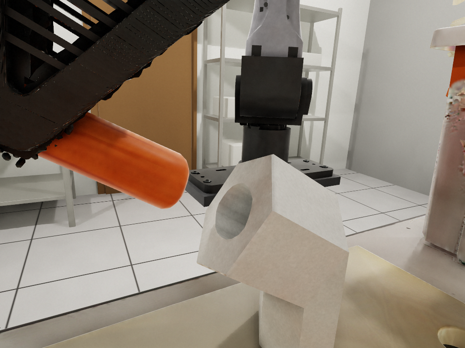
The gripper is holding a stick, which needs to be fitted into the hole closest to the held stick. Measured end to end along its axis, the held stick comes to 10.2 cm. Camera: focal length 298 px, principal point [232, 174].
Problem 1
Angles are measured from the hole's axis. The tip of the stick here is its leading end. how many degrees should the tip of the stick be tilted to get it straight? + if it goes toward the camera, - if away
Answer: +4°
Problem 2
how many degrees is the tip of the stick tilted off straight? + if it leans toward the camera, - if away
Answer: -4°
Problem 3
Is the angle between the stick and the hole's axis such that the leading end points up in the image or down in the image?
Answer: up
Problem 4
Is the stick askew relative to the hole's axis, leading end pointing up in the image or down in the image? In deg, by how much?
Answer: up, 3°
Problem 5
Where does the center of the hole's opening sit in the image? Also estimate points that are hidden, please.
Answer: [232, 210]
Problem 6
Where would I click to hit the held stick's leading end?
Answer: [179, 184]
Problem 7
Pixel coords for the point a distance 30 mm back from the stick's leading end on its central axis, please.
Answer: [94, 147]
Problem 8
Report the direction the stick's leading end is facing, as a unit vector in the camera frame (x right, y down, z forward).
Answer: [0.80, 0.41, 0.44]
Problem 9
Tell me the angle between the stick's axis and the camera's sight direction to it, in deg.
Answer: 72°
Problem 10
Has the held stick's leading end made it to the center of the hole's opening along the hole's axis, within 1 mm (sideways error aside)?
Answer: no
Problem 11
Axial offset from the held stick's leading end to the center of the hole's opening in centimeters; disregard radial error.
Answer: 2.33 cm
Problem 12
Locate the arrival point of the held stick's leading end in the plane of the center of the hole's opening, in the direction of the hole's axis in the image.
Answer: [232, 212]
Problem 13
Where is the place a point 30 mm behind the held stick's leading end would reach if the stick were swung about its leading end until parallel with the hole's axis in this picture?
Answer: [96, 142]
